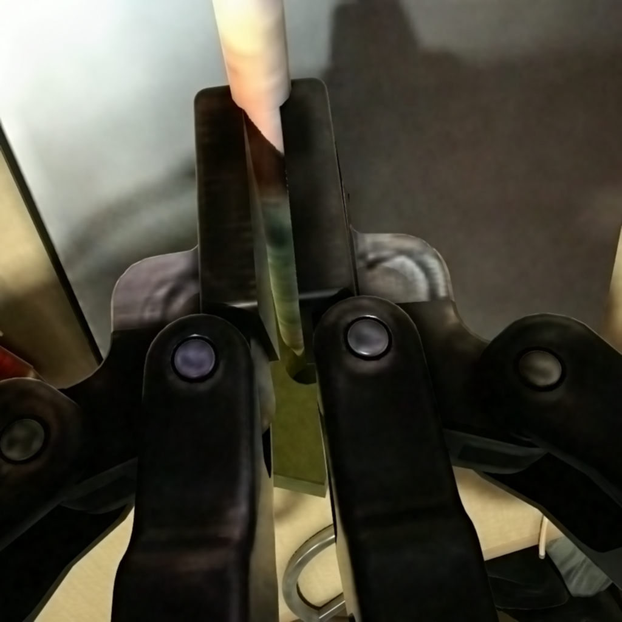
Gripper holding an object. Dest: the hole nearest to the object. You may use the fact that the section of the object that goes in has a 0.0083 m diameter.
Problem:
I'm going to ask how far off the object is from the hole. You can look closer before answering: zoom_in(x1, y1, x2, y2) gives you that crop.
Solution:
zoom_in(240, 290, 350, 400)
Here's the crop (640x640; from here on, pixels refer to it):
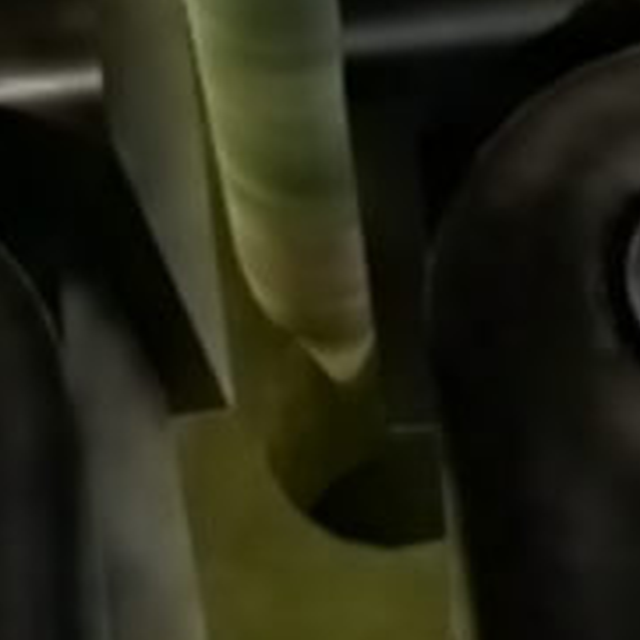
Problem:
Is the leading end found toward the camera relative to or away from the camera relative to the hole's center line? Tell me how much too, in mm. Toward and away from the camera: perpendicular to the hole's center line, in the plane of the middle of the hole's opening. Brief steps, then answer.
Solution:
Leading end at x=343, y=370, hole at x=393, y=419
Gap along the axis ≈ 0.1 mm
Pushed straight in, it lands at x=343, y=370
Its miss has a component of 54.5 px away from the camera
Scale that way ≈ 18.68 px/mm
Offset = 54.5 / 18.68 = 2.9 mm
Answer: away, 2.9 mm
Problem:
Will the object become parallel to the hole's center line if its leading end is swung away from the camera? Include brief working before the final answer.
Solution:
If it were straight, the object would be seen about 17° from end-on
It's seen about 20° from end-on
Its back end leans 20 - 17 = 3° away from the camera, so its leading end points toward the camera
Answer: yes
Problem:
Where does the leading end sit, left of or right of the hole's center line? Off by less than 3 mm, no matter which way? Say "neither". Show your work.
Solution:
Leading end at x=343, y=370, hole at x=393, y=419
Gap along the axis ≈ 0.1 mm
Pushed straight in, it lands at x=343, y=370
Its miss has a component of 43.8 px left
Scale that way ≈ 19.57 px/mm
Offset = 43.8 / 19.57 = 2.2 mm
Answer: neither
